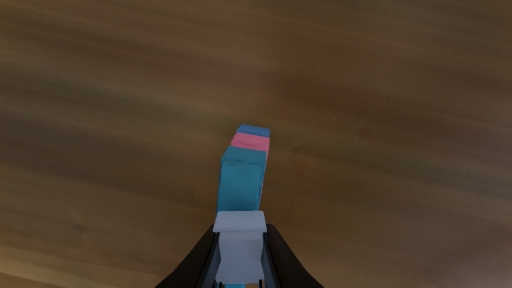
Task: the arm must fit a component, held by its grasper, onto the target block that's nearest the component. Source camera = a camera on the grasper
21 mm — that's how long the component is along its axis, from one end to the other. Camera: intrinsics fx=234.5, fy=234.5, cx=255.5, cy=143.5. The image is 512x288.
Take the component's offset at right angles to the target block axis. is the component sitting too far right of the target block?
yes

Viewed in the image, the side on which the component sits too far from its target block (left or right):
Right

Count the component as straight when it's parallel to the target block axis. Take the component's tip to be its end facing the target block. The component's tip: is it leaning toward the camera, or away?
away

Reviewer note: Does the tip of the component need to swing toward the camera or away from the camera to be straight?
The tip needs to swing 11.6° toward the camera.

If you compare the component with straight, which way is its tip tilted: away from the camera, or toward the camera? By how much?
Away from the camera, 11.6 degrees

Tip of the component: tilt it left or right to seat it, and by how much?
Right by 4.7°

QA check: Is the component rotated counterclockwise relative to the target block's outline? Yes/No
Yes

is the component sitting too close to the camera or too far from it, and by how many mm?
too far from the camera, 9.9 mm

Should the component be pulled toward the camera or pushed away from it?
pulled
